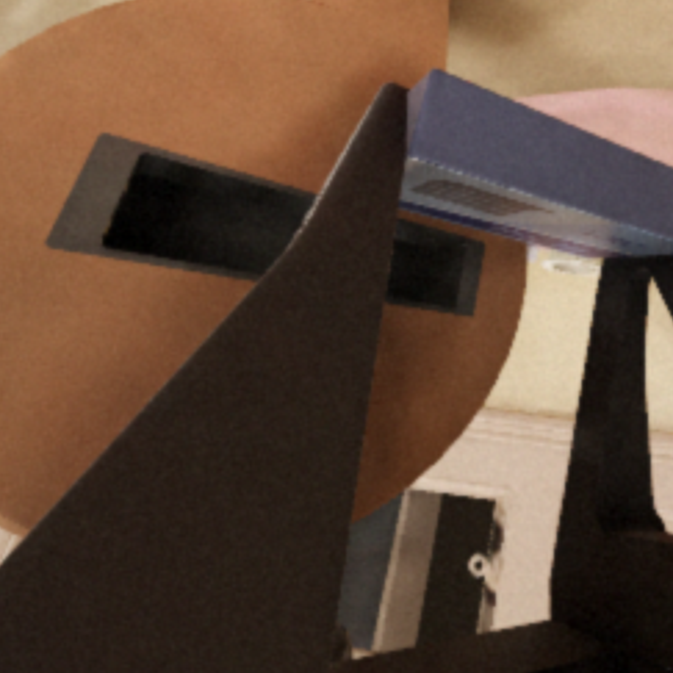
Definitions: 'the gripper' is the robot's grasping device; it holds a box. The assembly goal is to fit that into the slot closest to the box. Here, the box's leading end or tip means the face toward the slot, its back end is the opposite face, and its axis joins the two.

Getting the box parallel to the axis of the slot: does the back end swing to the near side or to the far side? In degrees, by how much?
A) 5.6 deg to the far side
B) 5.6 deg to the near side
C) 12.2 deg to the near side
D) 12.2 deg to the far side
D

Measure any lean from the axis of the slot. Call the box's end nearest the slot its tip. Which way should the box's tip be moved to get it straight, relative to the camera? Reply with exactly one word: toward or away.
toward

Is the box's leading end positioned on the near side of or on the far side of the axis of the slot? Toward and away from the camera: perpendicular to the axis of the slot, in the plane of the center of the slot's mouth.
far side
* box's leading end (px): (490, 202)
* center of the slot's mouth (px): (327, 244)
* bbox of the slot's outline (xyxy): [97, 151, 467, 308]
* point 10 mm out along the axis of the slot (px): (349, 238)
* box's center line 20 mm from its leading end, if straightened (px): (555, 185)
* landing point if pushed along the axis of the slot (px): (471, 207)
